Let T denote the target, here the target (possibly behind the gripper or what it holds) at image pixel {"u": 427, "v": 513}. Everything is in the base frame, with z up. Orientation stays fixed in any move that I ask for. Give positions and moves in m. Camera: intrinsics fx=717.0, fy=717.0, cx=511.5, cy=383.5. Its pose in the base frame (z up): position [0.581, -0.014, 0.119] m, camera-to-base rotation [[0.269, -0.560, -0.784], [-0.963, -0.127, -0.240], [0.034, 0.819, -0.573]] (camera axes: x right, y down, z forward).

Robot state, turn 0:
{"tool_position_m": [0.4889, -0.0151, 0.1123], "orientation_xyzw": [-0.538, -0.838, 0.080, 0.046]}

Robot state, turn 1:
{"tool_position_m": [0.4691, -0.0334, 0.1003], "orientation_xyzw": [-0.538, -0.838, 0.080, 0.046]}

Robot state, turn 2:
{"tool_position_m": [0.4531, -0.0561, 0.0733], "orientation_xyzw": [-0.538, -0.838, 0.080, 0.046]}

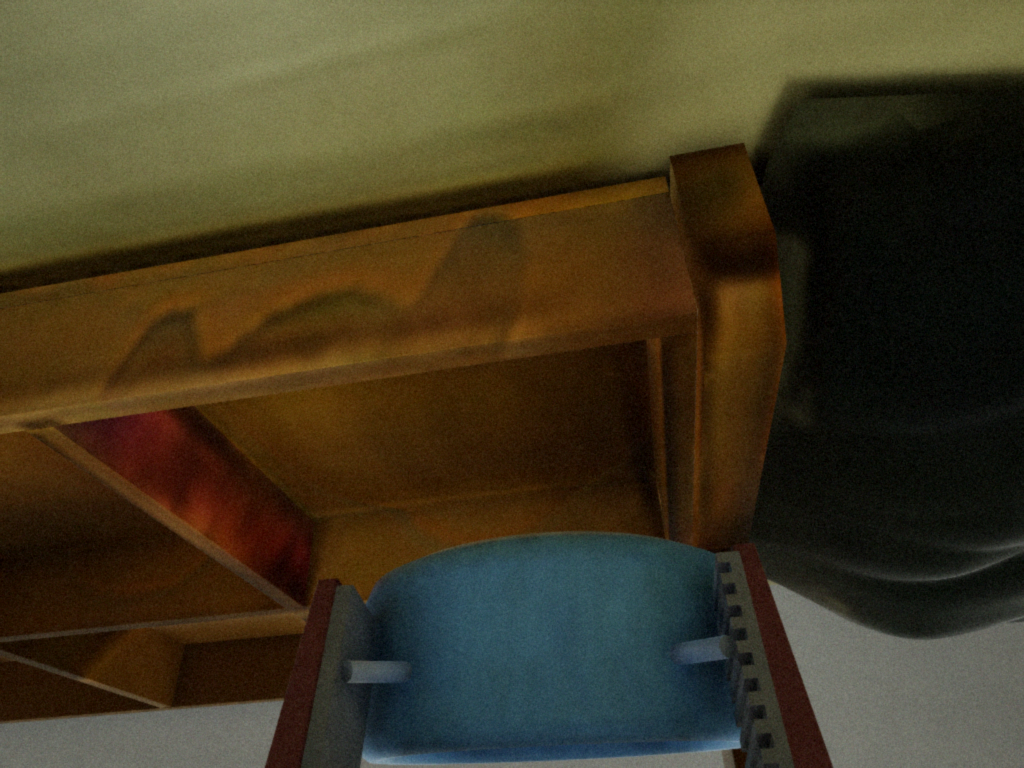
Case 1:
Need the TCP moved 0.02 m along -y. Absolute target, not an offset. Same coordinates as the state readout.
[0.4531, -0.0761, 0.0733]
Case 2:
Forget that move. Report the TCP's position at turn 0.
[0.4889, -0.0151, 0.1123]
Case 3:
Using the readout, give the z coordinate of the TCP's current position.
0.0733 m
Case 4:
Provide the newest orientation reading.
[-0.538, -0.838, 0.080, 0.046]
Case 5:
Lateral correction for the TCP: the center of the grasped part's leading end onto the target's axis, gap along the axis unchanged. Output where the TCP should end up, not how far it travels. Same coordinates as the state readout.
[0.4409, -0.0277, 0.0733]
